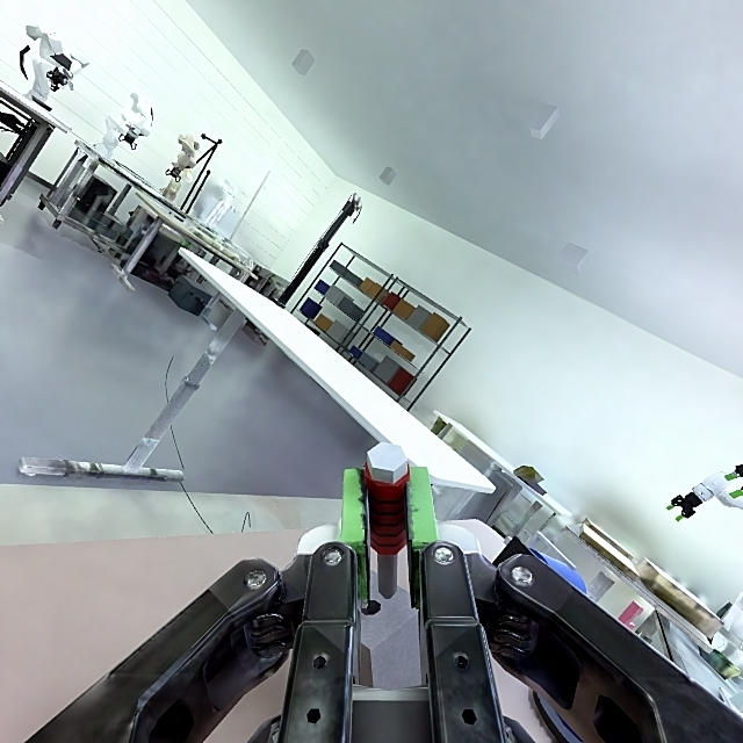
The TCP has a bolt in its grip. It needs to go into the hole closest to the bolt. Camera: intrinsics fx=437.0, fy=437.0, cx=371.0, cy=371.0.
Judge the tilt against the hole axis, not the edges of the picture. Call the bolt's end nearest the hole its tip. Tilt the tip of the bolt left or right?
Right

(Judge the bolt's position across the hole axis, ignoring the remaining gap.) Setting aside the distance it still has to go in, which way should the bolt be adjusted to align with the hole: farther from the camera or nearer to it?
Farther

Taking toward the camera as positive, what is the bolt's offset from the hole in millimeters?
2.3 mm

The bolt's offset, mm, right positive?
8.1 mm

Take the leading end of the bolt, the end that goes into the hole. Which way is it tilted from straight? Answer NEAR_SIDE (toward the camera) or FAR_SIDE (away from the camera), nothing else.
FAR_SIDE

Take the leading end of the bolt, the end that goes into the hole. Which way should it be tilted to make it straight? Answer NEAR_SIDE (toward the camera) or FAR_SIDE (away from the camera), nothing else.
NEAR_SIDE
